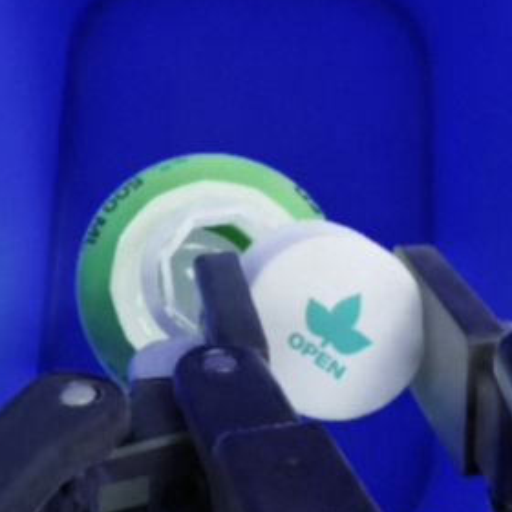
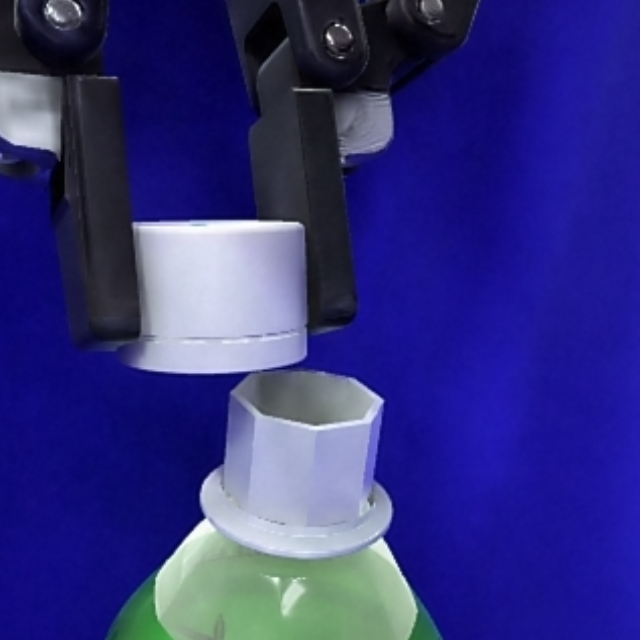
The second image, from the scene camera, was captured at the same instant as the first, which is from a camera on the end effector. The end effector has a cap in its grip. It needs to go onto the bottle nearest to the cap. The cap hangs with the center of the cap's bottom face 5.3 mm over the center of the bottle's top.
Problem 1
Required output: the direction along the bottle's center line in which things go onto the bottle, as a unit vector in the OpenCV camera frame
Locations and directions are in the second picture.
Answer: [-0.11, 0.93, 0.34]
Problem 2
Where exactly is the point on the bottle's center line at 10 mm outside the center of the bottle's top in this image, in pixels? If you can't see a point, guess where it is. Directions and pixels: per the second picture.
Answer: [314, 338]
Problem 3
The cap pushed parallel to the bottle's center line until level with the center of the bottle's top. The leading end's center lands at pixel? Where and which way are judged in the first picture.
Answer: [305, 303]
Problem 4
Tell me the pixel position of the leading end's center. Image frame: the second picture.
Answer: [213, 356]
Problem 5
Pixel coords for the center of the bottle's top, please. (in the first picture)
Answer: [225, 270]
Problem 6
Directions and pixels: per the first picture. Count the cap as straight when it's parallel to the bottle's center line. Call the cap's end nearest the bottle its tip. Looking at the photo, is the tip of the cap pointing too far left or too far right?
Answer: It's pointing too far left.
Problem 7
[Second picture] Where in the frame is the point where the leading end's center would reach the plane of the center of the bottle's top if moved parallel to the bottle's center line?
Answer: [211, 386]
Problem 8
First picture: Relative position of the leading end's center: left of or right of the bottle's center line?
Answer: Right
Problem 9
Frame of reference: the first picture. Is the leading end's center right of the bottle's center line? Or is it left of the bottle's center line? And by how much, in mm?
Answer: 14.4 mm right
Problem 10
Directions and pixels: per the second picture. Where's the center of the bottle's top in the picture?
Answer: [308, 396]
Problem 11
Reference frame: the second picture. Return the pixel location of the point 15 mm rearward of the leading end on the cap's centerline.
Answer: [211, 261]
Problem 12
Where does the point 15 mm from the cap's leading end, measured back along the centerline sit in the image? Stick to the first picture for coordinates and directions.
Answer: [327, 320]
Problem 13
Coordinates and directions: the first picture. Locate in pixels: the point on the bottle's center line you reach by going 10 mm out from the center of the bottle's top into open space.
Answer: [229, 267]
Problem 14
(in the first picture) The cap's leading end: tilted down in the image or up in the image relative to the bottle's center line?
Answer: Up
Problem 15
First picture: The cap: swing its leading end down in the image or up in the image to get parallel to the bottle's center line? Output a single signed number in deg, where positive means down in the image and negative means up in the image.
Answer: 12
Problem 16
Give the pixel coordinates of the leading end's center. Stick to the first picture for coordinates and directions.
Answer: [309, 303]
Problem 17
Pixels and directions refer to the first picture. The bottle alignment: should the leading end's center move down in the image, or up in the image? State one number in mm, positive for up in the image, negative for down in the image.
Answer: 6.1
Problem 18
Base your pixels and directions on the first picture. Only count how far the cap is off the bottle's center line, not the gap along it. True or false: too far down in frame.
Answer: True
